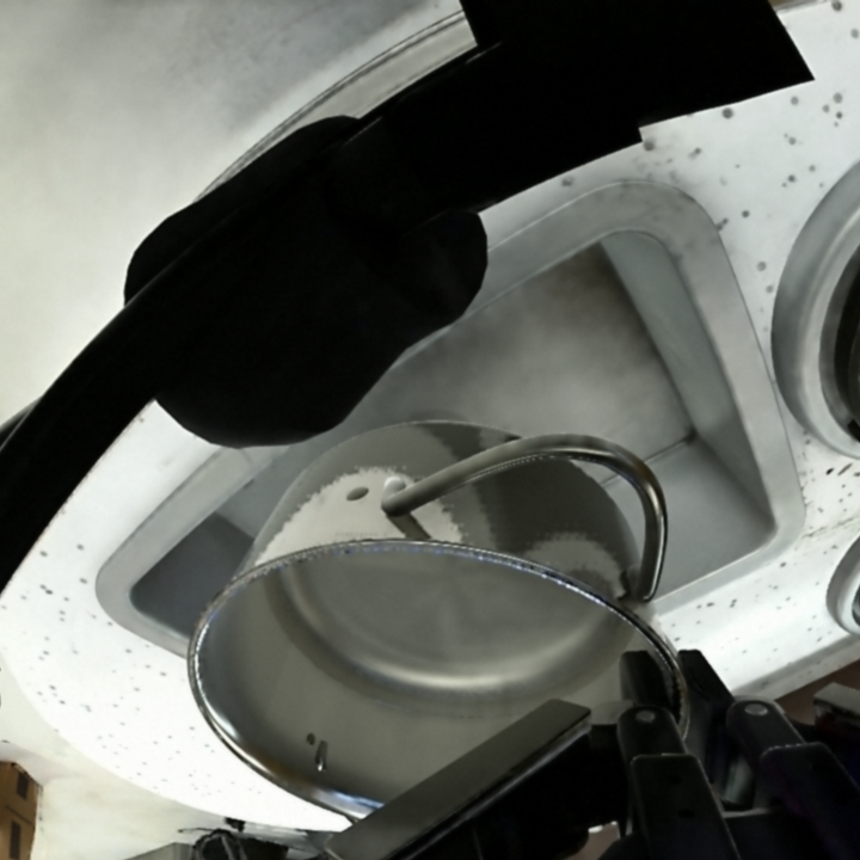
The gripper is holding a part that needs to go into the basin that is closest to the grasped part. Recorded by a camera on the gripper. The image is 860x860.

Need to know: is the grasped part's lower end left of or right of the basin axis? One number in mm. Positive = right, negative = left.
-2.7
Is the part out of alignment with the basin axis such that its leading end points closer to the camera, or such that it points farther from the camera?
Farther
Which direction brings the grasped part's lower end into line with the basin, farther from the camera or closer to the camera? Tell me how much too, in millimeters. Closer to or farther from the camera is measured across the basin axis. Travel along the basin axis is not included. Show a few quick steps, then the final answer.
Leading end at (453, 571), basin at (460, 563)
Gap along the axis ≈ 21.7 mm
Pushed straight in, it lands at (446, 524)
Its miss has a component of 41.2 px closer to the camera
Scale that way ≈ 1.92 px/mm
Offset = 41.2 / 1.92 = 21.5 mm
Answer: Farther, 21.5 mm
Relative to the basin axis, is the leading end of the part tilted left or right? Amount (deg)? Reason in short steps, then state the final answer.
Leading end at (453, 571)
50 mm back along its center line: (436, 700)
If it were straight, that would be at (475, 710)
The difference has a component of 35.9 px left
At about 3.71 px/mm, that's 35.9 / 3.71 = 9.7 mm
Its back end leans asin(9.7 / 50) = 11° that way, so its leading end points right
Answer: Right, 11°
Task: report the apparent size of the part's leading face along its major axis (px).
320 px
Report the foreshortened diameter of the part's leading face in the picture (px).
241 px
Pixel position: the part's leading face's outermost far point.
(466, 672)
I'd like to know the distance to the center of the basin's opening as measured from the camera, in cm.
22.5 cm
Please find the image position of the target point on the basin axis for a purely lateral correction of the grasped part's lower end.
(467, 610)
